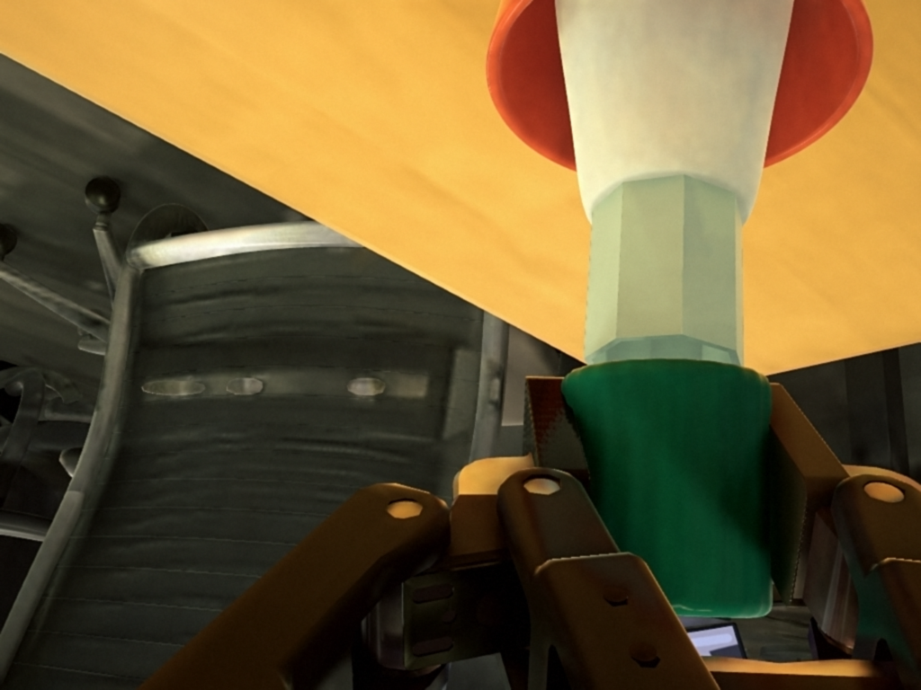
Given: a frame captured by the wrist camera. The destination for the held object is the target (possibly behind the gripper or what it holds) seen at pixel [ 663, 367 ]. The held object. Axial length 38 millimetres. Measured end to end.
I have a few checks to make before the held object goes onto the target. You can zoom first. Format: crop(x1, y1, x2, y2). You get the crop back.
crop(380, 210, 860, 690)
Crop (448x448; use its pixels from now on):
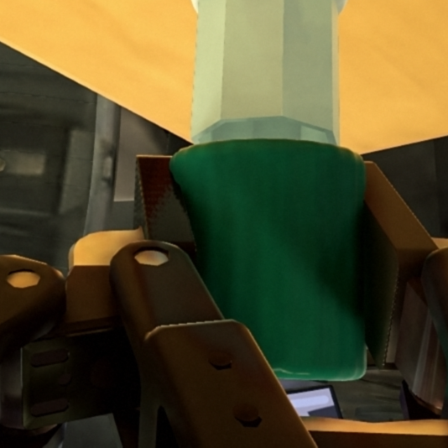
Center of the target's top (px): [264, 146]
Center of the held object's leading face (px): [265, 156]
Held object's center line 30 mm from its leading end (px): [265, 324]
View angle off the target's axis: 67.1°
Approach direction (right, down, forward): [0.10, -0.91, 0.40]
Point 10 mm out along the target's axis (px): [263, 194]
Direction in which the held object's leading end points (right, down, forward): [0.05, -0.97, 0.22]
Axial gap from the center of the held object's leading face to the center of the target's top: 6 mm
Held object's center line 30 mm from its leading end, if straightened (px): [262, 321]
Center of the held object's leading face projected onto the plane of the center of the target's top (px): [265, 124]

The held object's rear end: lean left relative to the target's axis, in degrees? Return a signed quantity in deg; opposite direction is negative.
-0.9

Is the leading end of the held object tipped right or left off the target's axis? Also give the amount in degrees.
Left, 0.9°

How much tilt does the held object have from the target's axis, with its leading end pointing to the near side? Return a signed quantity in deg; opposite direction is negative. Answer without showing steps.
11.0

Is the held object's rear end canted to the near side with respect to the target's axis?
No

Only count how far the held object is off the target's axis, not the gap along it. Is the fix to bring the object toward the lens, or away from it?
Away from the lens, 11 mm.

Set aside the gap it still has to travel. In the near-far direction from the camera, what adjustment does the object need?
Move it farther from the camera.
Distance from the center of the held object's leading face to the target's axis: 11 mm
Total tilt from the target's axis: 11.0°
